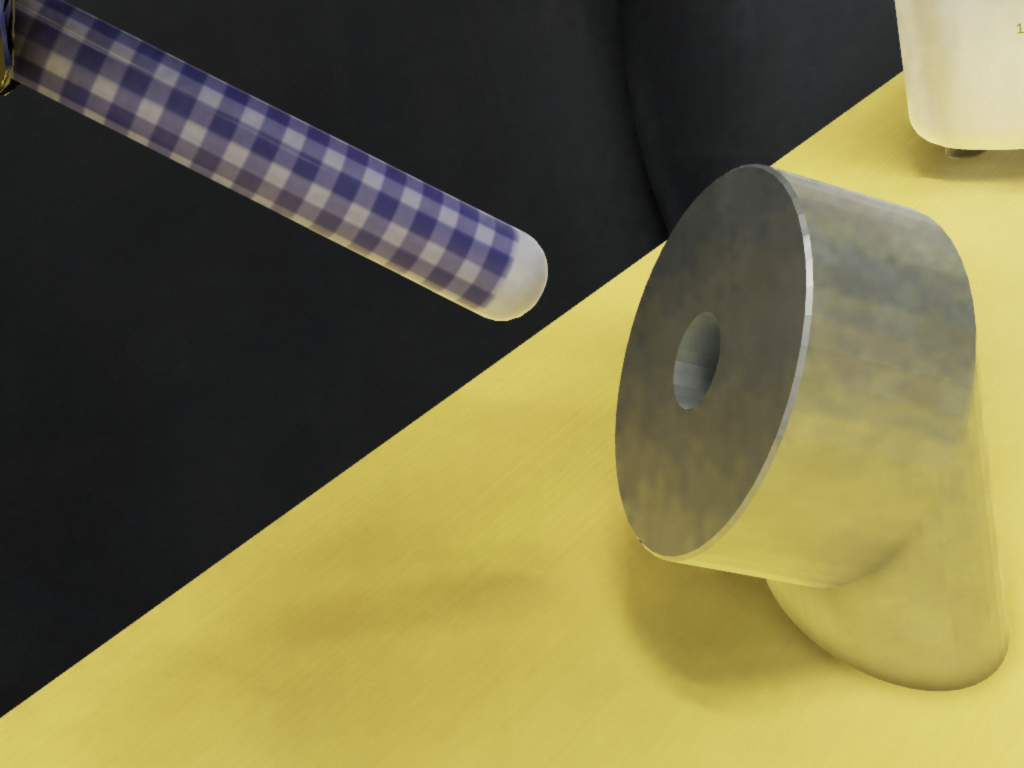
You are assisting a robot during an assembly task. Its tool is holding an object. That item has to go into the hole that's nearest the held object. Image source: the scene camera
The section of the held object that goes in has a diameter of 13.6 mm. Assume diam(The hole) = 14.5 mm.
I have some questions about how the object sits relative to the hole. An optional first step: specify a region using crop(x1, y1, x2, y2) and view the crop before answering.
crop(180, 0, 810, 630)
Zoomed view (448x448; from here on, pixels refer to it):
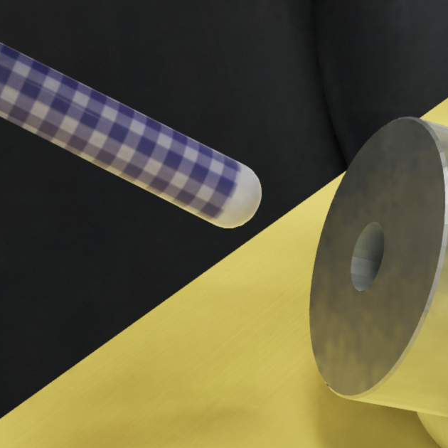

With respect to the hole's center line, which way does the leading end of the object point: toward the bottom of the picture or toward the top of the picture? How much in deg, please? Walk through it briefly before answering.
Leading end at [255, 208]
50 mm back along its center line: [31, 91]
If it were straight, that would be at [11, 149]
The difference has a component of 59.6 px toward the top of the picture
At about 5.33 px/mm, that's 59.6 / 5.33 = 11.2 mm
Its back end leans asin(11.2 / 50) = 13° that way, so its leading end points toward the bottom of the picture
Answer: Down, 13°

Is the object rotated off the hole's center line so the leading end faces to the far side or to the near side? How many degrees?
Far side, 4°

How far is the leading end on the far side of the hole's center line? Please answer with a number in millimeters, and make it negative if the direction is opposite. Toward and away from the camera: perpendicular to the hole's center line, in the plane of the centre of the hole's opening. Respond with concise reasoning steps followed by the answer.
Leading end at [255, 208], hole at [366, 256]
Gap along the axis ≈ 23.0 mm
Pushed straight in, it lands at [354, 232]
Its miss has a component of 17.7 px to the far side
Scale that way ≈ 1.94 px/mm
Offset = 17.7 / 1.94 = 9.1 mm
Answer: +9.1
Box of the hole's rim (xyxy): [350, 221, 384, 291]
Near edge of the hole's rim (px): [381, 260]
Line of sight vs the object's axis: 70°
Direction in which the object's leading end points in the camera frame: [0.84, 0.41, 0.35]
